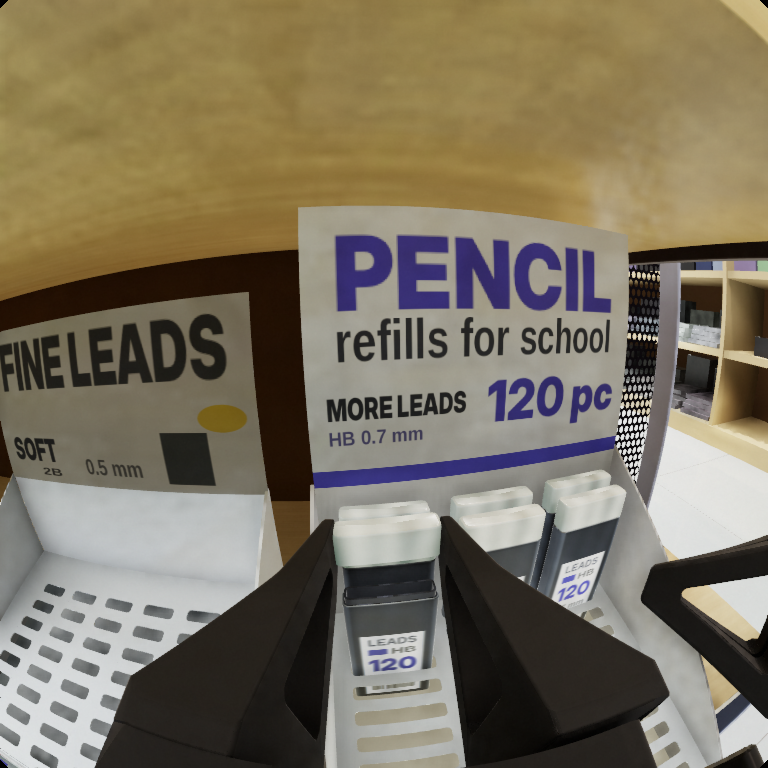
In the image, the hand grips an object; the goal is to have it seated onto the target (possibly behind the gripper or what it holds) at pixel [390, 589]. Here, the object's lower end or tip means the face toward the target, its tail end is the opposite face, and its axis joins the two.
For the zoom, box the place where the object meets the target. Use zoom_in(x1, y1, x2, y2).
zoom_in(300, 460, 490, 650)
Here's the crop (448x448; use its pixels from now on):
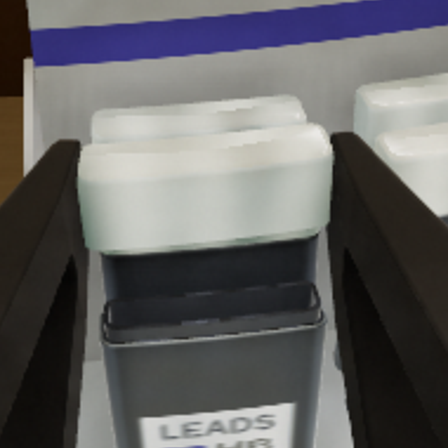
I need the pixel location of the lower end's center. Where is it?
[207, 222]
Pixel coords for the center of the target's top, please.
[212, 306]
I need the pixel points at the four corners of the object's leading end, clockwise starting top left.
[84, 213], [319, 189], [334, 227], [84, 254]
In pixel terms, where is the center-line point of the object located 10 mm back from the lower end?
[204, 163]
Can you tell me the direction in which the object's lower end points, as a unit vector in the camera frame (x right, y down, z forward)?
[0.03, 0.97, 0.25]
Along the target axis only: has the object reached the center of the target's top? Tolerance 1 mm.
No
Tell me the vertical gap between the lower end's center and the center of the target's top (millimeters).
15.9
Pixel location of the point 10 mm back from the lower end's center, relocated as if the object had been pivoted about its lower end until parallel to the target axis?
[206, 162]
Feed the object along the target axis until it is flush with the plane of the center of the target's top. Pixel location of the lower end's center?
[208, 306]
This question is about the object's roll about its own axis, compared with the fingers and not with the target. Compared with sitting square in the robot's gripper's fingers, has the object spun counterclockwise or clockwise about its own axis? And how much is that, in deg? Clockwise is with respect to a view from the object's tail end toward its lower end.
6° counterclockwise
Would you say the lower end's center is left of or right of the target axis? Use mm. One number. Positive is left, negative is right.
0.6
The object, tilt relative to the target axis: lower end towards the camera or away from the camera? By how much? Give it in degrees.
2° away
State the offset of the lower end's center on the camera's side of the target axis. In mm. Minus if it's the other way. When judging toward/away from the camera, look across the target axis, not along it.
0.1
